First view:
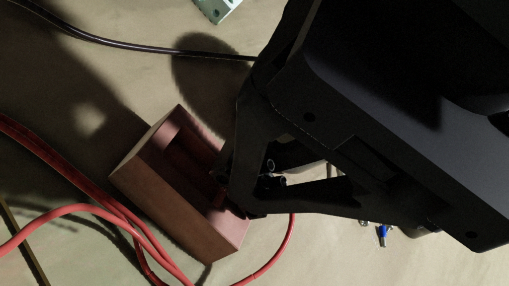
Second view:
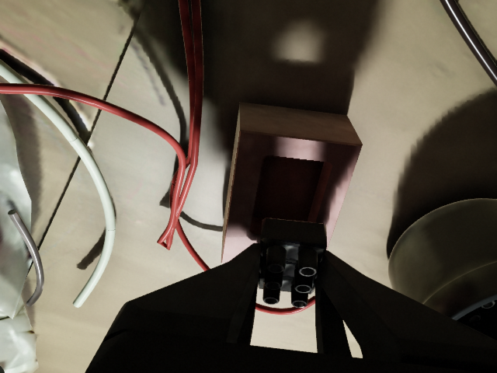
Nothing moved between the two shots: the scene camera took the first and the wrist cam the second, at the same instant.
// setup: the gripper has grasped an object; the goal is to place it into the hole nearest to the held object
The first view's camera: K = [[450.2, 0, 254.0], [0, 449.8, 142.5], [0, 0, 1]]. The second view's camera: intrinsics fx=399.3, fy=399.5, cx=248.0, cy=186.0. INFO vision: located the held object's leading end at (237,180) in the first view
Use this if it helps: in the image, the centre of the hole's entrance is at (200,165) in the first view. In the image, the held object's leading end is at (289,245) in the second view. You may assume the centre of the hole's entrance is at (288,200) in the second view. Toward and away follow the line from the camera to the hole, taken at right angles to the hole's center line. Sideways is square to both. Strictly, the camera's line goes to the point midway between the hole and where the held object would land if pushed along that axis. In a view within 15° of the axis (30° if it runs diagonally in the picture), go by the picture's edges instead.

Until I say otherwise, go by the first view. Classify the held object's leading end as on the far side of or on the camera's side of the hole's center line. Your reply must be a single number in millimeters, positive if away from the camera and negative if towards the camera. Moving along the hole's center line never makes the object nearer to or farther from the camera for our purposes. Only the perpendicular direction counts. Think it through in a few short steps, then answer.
The first view: leading end at (237,180), hole at (200,165)
The second view: leading end at (289,245), hole at (288,200)
Let g be the gap along the axis, d the offset away from the first view's camera, and s the offset downward in the first view
s ≈ 13.8 mm
In the first view it looks 9.2 mm out along the axis: 0.73 g + 0.69 d - 0.03 s = 9.2
In the second view it looks -2.3 mm across the axis (right is positive): 0.78 d - 0.62 s = -2.3
Solving: g = 5.6 mm, d = 8.0 mm
=> 8.0
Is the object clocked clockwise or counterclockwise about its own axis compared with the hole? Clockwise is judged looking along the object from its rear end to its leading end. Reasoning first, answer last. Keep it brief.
Across its leading end, its midline runs from (216,155) to (256,203)
Matched to the hole, that would run from (217,152) to (255,206)
So it's rolled about 6° counterclockwise
=> counterclockwise
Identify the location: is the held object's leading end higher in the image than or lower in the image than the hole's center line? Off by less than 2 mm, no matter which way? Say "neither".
lower
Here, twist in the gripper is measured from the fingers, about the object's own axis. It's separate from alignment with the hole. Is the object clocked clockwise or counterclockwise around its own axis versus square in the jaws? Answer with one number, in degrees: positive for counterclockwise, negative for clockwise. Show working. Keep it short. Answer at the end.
Across its leading end, its midline runs from (216,155) to (256,203)
Square in the fingers, that would run from (216,155) to (256,203)
So it's rolled about 0°
=> 0
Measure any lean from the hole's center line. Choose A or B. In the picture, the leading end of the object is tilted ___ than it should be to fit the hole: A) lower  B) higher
B
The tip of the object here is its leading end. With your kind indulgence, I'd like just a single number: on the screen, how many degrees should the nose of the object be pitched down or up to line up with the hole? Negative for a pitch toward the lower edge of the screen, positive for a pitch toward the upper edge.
-14°
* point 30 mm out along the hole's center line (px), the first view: (247,133)
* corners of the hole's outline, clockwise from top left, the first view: (184,123), (236,174), (218,209), (160,154)
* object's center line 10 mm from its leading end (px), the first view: (255,176)
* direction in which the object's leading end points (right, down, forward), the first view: [-0.79, 0.22, 0.58]
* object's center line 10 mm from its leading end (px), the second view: (288,270)
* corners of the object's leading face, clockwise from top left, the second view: (262,215), (326,221), (313,272), (258,266)
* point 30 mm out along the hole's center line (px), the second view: (299,262)
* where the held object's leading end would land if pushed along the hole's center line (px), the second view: (288,235)
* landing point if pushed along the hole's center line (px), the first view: (228,185)
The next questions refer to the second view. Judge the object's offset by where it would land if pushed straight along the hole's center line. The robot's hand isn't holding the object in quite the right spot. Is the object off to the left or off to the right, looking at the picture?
It's off to the left.
